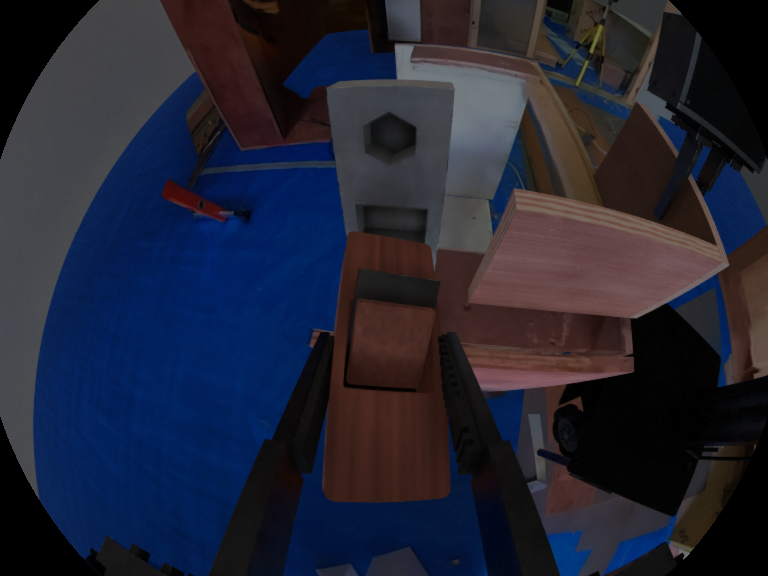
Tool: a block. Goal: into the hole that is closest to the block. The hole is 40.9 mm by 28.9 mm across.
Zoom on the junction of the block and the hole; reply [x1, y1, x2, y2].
[150, 106, 620, 576]
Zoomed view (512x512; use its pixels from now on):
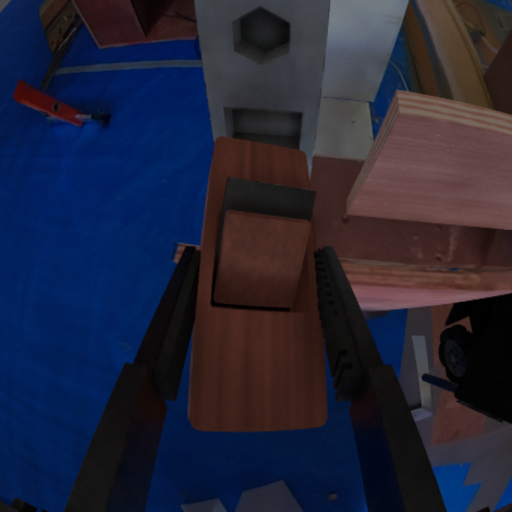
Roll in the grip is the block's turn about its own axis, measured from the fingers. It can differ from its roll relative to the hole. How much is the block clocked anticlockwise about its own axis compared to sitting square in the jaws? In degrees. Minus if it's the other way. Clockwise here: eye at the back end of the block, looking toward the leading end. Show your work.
Across its leading end, its midline runs from (212, 157) to (295, 170)
Square in the fingers, that would run from (212, 164) to (297, 163)
So it's rolled about 14° clockwise
=> -14
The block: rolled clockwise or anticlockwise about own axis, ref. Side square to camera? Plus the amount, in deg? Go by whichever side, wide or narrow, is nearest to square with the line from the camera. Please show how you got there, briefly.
Across its leading end, its midline runs from (212, 157) to (295, 170)
Square to the camera, that would run from (211, 163) to (297, 164)
So it's rolled about 13° clockwise
=> 13 deg clockwise
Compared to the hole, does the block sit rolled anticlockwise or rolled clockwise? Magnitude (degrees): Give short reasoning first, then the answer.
Across its leading end, its midline runs from (212, 157) to (295, 170)
Matched to the hole, that would run from (212, 164) to (297, 163)
So it's rolled about 15° clockwise
=> 15 deg clockwise
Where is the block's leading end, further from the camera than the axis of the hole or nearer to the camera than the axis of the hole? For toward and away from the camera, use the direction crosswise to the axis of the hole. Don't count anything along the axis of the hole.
Nearer
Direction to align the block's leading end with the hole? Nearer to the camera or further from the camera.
Further
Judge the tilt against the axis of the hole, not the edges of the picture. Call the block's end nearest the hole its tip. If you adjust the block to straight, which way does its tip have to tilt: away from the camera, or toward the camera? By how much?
Away from the camera, 3 degrees
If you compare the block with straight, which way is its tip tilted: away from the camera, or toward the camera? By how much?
Toward the camera, 3 degrees
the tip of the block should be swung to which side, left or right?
right
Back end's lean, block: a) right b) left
a
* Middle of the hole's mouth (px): (262, 131)
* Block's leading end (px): (254, 163)
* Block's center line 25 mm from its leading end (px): (254, 209)
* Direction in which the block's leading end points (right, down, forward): [0.01, -0.82, 0.58]
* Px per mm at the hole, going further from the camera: 1.4
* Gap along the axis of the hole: 29.0 mm
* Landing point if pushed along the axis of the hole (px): (263, 126)
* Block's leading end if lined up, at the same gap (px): (254, 168)
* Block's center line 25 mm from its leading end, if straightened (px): (245, 205)
